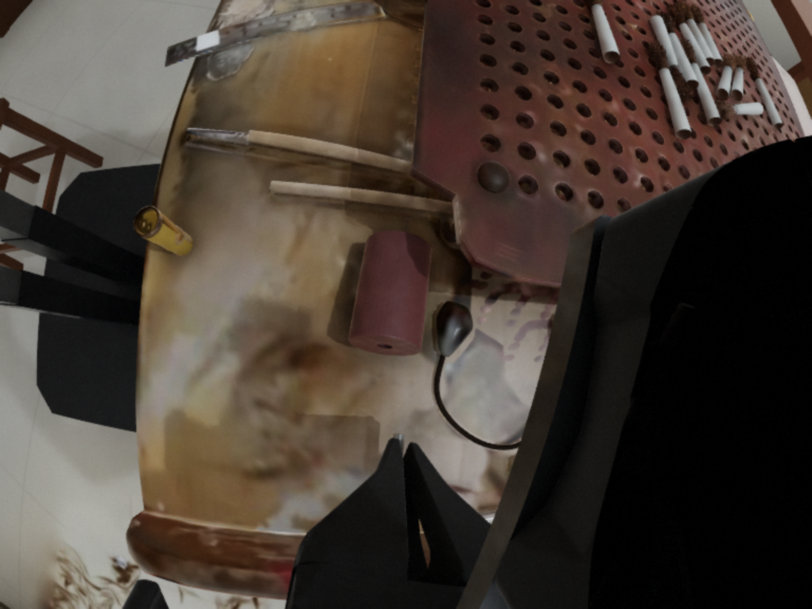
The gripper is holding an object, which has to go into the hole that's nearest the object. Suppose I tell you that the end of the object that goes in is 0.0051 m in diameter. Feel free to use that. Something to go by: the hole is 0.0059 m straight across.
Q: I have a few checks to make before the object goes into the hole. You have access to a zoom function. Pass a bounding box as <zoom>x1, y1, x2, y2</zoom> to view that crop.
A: <zoom>290, 320, 460, 490</zoom>
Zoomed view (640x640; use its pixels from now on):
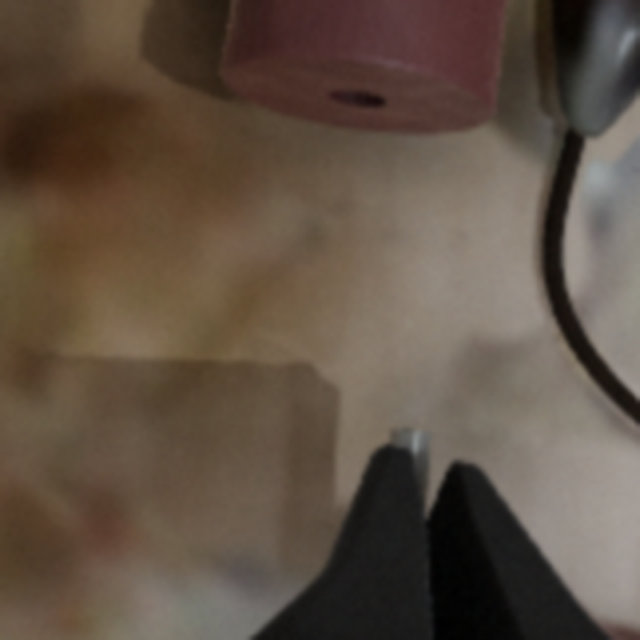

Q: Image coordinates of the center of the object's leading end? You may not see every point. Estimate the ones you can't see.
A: [411, 430]

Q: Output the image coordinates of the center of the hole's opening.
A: [356, 98]

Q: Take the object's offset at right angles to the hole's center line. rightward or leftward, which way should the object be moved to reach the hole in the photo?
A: leftward

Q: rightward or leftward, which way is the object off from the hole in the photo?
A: rightward

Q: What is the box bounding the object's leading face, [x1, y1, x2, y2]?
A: [390, 428, 431, 432]

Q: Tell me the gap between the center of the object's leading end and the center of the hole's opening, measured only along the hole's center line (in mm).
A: 32 mm

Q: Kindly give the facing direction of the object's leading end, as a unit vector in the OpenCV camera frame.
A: [0.09, -0.95, 0.31]

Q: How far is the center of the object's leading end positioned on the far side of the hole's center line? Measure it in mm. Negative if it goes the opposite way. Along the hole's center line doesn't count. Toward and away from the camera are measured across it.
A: 7

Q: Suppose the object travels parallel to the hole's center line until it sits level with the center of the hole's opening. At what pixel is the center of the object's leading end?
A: [448, 127]
